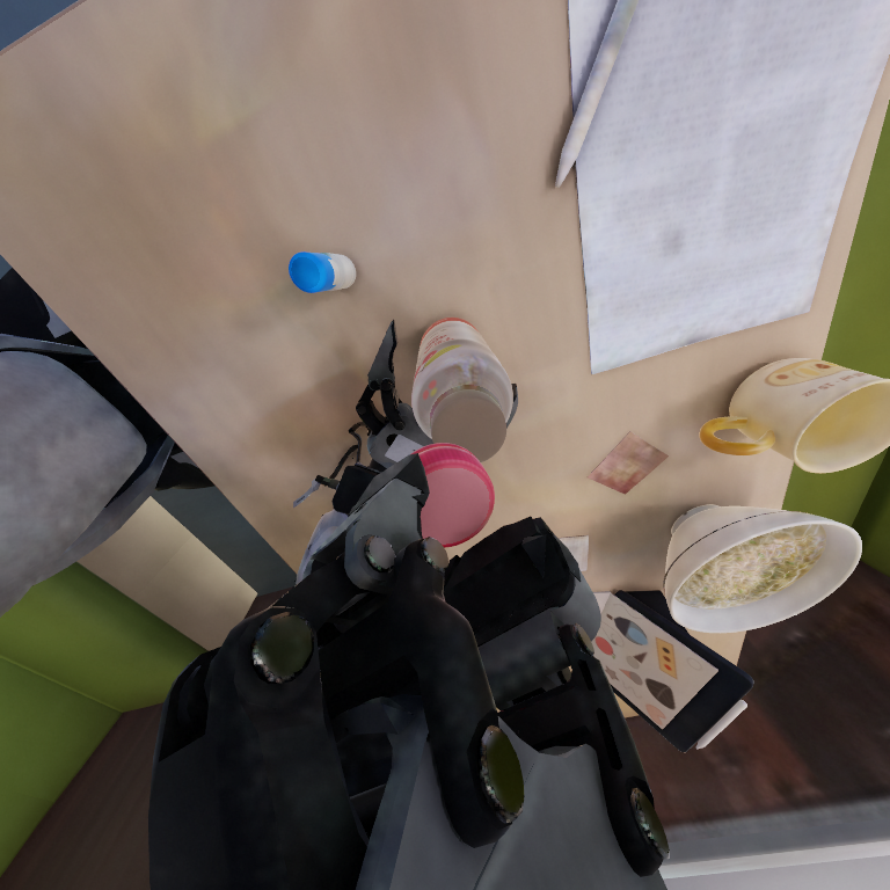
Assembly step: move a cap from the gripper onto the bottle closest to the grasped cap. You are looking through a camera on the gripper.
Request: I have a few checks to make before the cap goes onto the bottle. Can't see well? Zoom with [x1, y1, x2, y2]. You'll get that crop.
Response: [300, 330, 540, 570]
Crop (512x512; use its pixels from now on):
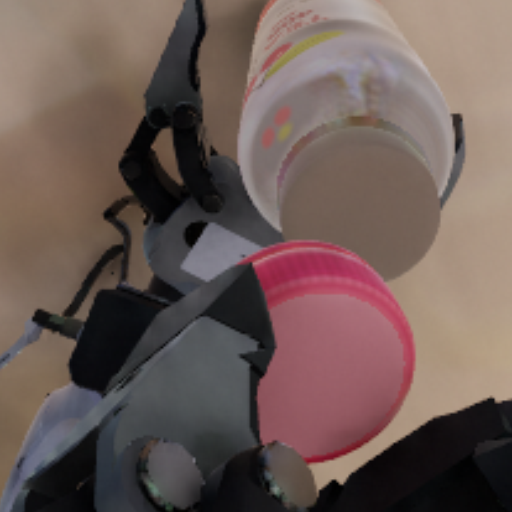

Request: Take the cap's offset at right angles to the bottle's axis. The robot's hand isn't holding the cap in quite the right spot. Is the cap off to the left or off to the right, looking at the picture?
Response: It's off to the left.

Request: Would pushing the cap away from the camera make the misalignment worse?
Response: Yes

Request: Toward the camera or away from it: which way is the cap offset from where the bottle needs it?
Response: Away

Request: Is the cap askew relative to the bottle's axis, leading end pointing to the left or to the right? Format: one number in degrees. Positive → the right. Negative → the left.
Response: -11.9

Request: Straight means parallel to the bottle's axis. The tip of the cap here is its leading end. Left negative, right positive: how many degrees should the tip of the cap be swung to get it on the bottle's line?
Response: 11.9°

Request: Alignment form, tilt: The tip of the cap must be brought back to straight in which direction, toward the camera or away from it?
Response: The tip must be brought back 9.2° toward the camera.

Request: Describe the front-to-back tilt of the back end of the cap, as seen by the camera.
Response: Leaning toward the camera
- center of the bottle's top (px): [361, 221]
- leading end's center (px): [297, 334]
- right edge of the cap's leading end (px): [392, 314]
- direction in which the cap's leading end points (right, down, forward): [-0.22, -0.33, 0.92]
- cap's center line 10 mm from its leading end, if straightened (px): [298, 366]
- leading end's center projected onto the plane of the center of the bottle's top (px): [295, 267]
